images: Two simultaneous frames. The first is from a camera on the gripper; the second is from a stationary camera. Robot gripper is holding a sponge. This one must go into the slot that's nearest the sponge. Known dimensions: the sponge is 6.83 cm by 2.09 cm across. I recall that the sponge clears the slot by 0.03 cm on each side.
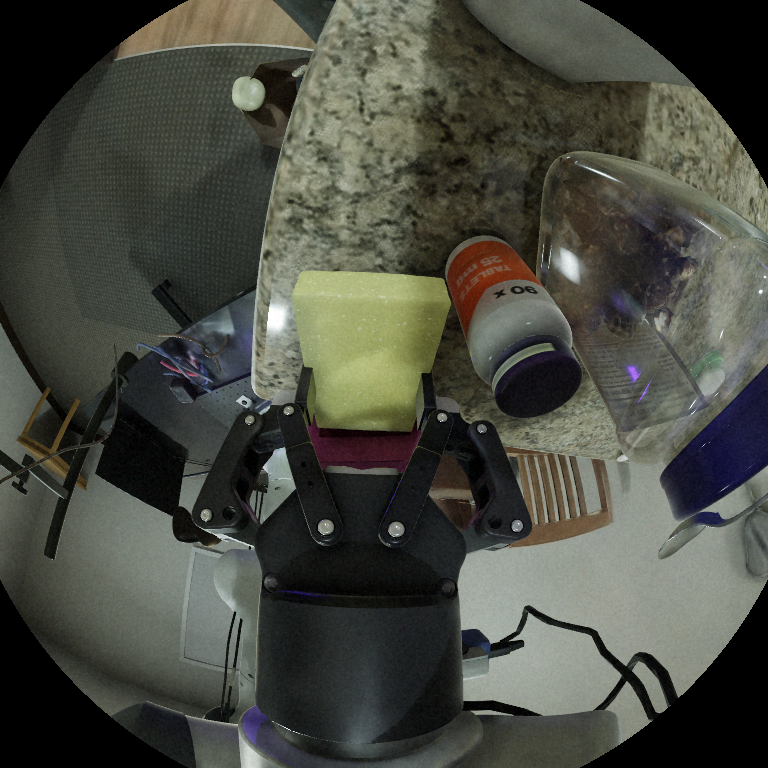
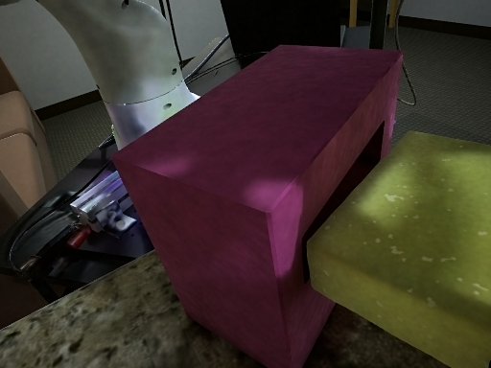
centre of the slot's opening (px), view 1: (365, 424)
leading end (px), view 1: (364, 418)
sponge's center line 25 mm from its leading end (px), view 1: (365, 399)
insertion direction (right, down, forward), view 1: [0.05, 0.65, 0.76]
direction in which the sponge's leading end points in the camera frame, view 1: [-0.08, 0.61, 0.79]
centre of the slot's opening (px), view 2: (349, 192)
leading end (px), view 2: (362, 199)
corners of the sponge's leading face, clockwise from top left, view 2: (407, 128), (402, 172), (308, 288), (302, 241)
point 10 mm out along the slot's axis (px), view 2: (379, 200)
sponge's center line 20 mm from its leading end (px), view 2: (425, 221)
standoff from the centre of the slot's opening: 4.7 mm
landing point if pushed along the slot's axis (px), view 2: (349, 196)
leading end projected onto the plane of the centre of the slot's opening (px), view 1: (365, 422)
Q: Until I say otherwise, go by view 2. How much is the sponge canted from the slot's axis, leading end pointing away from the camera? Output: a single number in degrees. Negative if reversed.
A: 7.6
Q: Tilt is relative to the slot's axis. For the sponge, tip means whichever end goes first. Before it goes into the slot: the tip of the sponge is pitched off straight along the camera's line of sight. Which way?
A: Away from the lens
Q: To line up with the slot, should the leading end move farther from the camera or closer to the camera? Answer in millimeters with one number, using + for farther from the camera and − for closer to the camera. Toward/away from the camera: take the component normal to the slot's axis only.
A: -1.2
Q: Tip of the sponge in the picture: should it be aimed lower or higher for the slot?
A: lower
